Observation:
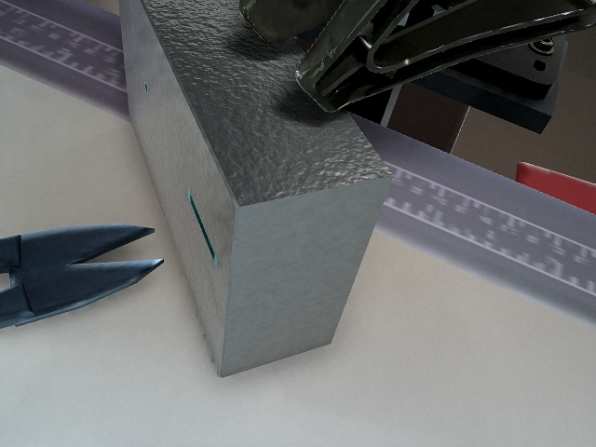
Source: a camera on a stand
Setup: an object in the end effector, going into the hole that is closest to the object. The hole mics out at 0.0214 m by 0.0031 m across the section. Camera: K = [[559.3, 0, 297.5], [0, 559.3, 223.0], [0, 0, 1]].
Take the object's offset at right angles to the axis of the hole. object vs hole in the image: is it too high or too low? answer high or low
low
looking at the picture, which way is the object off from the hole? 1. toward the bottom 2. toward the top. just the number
1
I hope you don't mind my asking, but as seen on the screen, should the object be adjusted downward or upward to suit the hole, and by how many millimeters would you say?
Upward, 2 mm
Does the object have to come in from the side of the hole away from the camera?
Yes
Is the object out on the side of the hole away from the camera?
Yes
